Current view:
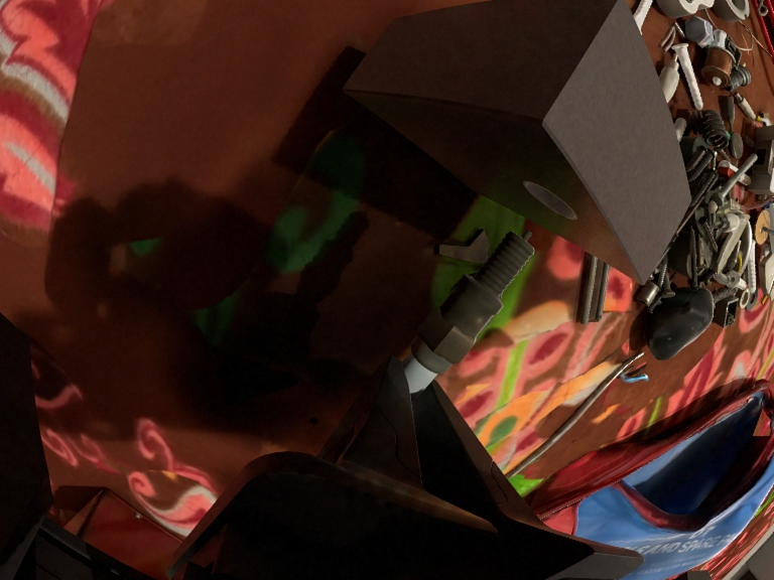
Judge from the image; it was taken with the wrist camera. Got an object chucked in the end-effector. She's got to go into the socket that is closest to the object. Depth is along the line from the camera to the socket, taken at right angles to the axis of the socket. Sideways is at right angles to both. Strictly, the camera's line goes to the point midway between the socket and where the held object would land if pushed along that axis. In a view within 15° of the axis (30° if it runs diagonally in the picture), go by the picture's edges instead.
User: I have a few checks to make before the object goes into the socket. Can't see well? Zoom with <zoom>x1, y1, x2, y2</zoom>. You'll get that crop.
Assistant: <zoom>400, 130, 660, 390</zoom>
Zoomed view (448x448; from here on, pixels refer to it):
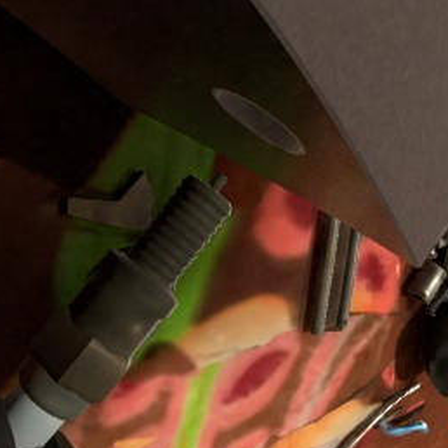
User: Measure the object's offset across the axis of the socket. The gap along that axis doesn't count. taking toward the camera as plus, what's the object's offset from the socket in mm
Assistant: -4.5 mm
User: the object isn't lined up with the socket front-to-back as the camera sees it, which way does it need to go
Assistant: forward, toward the camera
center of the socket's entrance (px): [258, 122]
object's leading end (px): [222, 175]
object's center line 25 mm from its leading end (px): [127, 299]
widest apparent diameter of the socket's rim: 102 px
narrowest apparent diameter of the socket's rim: 22 px
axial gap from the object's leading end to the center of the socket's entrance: 9.4 mm
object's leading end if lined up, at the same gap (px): [225, 172]
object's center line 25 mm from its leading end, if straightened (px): [133, 304]
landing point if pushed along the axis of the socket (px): [254, 126]
